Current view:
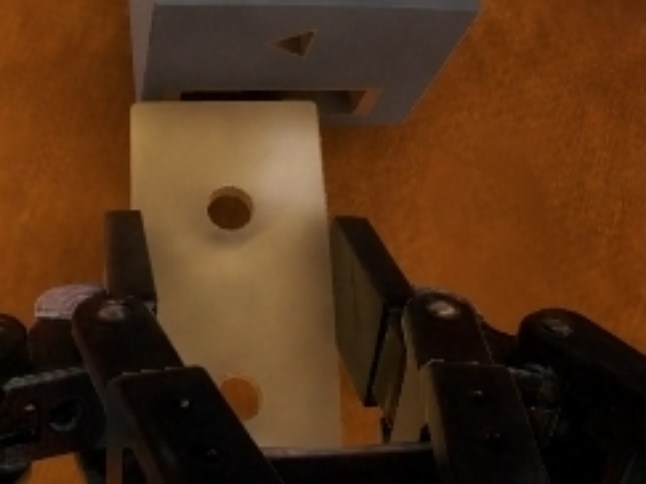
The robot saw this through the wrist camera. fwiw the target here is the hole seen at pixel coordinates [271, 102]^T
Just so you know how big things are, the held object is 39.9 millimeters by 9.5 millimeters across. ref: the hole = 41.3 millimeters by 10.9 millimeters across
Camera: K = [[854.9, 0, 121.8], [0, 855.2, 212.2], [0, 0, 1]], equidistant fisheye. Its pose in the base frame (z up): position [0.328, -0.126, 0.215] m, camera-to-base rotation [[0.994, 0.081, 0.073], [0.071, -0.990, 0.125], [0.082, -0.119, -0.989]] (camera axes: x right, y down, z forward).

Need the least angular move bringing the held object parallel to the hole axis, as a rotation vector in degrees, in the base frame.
[-2, 1, 3]

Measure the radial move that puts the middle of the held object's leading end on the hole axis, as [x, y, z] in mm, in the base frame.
[11.0, 1.3, 0.6]

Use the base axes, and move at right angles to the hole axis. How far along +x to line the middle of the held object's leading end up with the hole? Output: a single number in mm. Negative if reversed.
+11.0

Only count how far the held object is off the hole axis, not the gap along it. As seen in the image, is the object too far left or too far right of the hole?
Too far left

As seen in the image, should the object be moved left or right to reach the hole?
Right

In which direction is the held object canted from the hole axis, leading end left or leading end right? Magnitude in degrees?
right, 3.2 degrees

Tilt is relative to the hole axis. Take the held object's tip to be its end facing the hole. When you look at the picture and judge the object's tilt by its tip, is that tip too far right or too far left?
The tip is too far right.

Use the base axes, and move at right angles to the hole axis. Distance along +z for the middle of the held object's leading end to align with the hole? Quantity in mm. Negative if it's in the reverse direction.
+0.6

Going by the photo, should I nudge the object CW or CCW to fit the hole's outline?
Nudge it 5.1° CW.

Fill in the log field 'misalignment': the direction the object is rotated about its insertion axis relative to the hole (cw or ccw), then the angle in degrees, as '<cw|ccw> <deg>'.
ccw 5.1

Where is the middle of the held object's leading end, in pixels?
[222, 110]

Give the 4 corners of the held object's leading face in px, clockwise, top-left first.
[130, 101], [316, 99], [309, 119], [132, 121]

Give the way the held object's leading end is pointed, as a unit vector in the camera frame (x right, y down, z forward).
[0.00, -0.94, 0.35]

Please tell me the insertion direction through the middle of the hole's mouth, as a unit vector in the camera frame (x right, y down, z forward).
[-0.05, -0.93, 0.37]

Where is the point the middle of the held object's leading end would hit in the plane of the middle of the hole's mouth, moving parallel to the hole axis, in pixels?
[222, 104]
